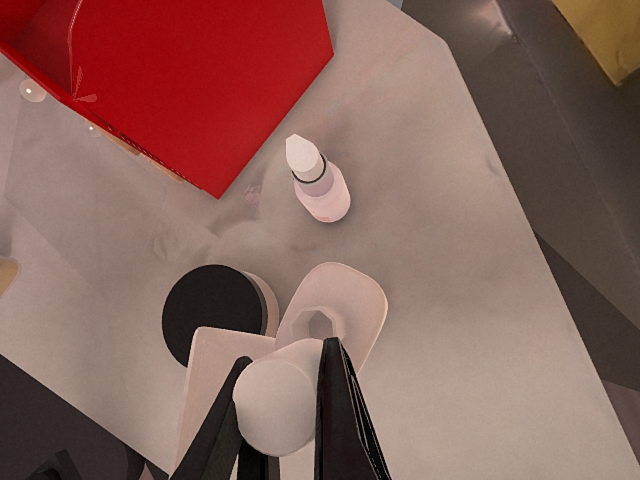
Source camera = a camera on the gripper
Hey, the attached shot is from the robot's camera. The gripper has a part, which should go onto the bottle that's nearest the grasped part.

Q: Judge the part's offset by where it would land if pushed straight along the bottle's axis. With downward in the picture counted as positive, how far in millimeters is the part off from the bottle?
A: +14.2 mm

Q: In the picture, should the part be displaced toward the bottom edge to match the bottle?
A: No

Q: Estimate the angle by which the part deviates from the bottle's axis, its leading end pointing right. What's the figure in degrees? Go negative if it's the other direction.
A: 4

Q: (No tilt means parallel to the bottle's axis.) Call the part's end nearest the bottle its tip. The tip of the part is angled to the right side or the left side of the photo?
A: It is angled to the right side.

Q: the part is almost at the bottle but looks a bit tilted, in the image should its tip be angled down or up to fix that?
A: its tip should be angled down.

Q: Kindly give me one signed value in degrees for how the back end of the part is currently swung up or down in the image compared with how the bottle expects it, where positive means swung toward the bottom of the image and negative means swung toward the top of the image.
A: +2°

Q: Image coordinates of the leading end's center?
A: (311, 376)

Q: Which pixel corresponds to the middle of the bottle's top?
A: (312, 331)

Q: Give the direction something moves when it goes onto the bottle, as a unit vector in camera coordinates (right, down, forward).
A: [0.18, 0.17, 0.97]

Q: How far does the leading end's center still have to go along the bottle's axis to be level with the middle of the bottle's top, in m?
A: Unclear when looking along the axis: roughly 0.0120 to 0.0290 m. A side view would help.

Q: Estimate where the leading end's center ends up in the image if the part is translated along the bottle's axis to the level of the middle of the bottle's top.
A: (321, 368)

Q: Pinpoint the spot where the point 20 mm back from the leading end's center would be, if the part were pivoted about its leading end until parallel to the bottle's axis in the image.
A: (297, 388)
